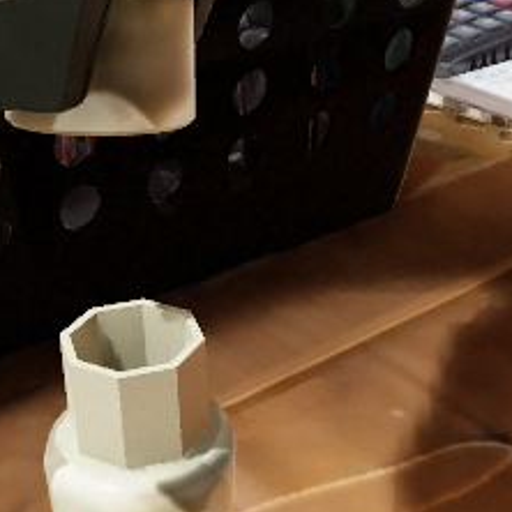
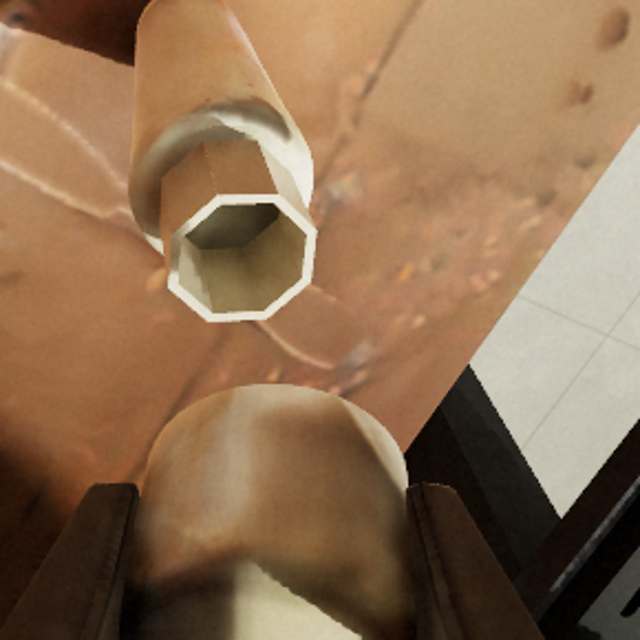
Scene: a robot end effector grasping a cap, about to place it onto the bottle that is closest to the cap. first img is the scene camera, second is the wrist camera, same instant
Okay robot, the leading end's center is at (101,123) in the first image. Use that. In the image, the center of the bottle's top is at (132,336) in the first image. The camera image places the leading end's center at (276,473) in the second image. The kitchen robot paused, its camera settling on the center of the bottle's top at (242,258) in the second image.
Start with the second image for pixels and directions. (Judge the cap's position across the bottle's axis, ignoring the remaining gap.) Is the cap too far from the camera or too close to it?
Too far from the camera, by 3 mm.
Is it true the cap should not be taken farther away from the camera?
Yes
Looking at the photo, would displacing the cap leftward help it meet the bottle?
No
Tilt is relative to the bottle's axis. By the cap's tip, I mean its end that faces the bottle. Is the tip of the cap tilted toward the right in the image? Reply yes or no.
yes
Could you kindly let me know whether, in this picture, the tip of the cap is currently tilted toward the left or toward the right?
The tip is tilted toward the right.
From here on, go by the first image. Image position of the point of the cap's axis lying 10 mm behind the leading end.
(100,53)
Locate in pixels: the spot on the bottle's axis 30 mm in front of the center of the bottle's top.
(116,156)
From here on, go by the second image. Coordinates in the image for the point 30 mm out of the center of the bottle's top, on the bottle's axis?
(287,418)
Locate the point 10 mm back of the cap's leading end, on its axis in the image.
(271,563)
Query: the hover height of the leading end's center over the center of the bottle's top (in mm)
34
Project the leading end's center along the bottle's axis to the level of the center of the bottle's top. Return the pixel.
(228,280)
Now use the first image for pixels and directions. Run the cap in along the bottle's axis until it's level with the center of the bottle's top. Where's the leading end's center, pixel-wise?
(119,325)
